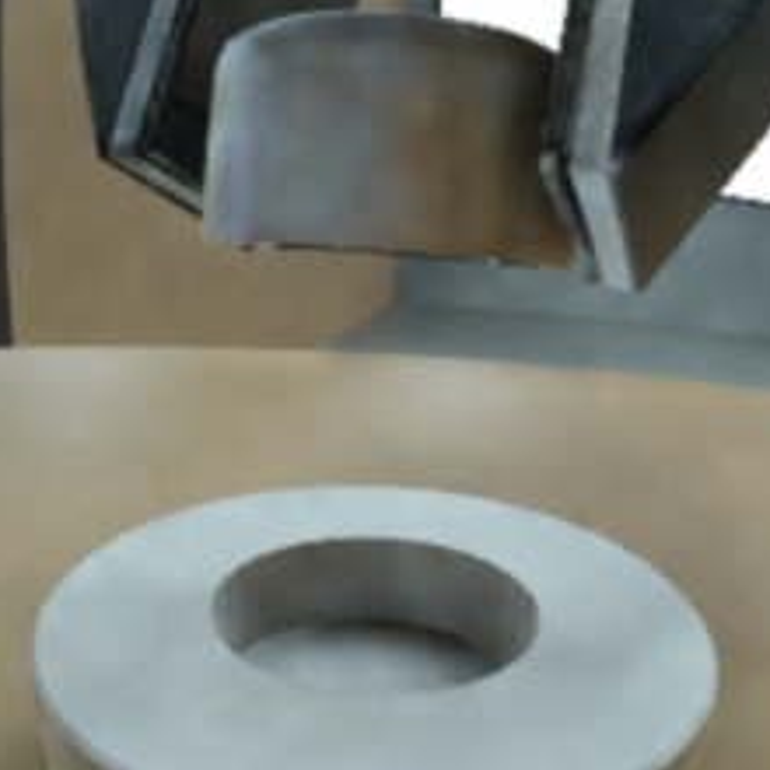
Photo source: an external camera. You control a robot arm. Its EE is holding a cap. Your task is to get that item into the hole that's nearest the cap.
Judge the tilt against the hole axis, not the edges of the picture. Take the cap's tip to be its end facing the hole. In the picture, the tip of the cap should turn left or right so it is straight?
right
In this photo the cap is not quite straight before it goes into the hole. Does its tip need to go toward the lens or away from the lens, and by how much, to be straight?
Away from the lens, 6°
